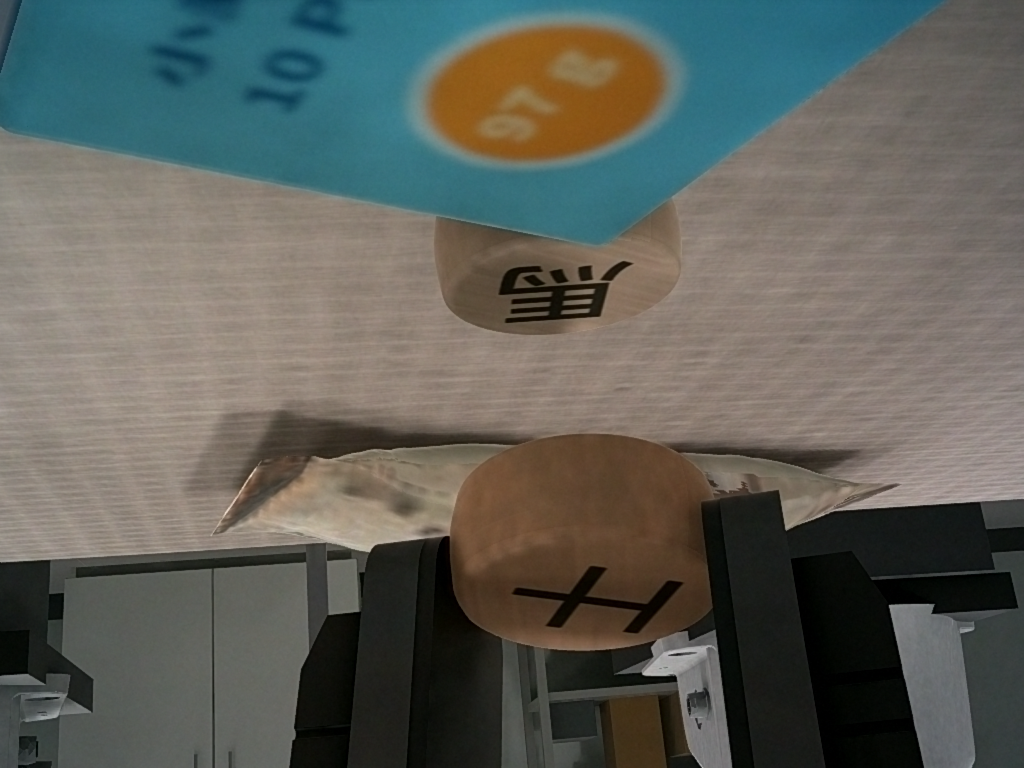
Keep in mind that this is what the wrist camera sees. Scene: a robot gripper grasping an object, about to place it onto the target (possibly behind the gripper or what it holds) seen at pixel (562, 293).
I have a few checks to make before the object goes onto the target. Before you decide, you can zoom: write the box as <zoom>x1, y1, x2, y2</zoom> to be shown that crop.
<zoom>240, 138, 870, 768</zoom>
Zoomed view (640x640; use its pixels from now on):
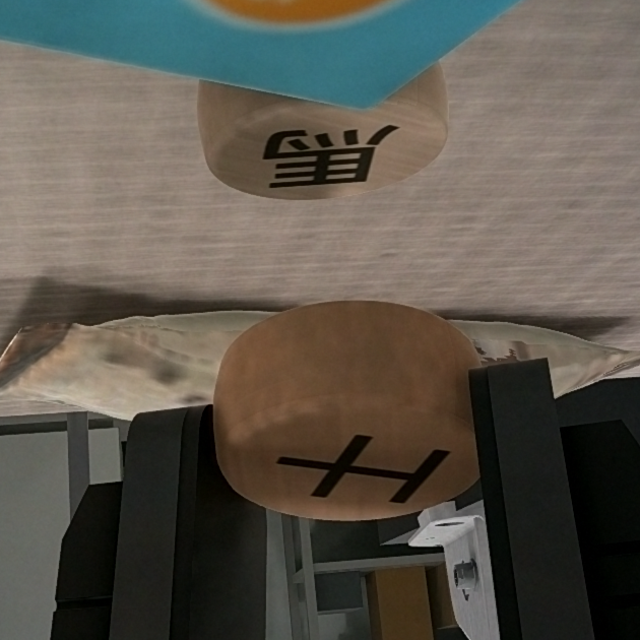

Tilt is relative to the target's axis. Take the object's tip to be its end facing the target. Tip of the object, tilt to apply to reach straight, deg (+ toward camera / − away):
17°

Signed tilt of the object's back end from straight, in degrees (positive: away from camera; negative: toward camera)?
-17°

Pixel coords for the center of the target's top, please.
[327, 157]

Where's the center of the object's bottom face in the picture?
[348, 366]

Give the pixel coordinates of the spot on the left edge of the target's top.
[205, 171]

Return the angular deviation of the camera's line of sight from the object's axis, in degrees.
60°

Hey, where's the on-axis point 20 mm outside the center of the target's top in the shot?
[349, 351]

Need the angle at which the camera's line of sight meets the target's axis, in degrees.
67°

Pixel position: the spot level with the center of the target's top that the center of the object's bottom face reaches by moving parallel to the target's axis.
[325, 157]

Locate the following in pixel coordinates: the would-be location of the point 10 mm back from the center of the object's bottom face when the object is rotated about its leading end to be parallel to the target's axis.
[360, 473]

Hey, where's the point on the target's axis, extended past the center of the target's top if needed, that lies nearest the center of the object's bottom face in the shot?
[350, 366]
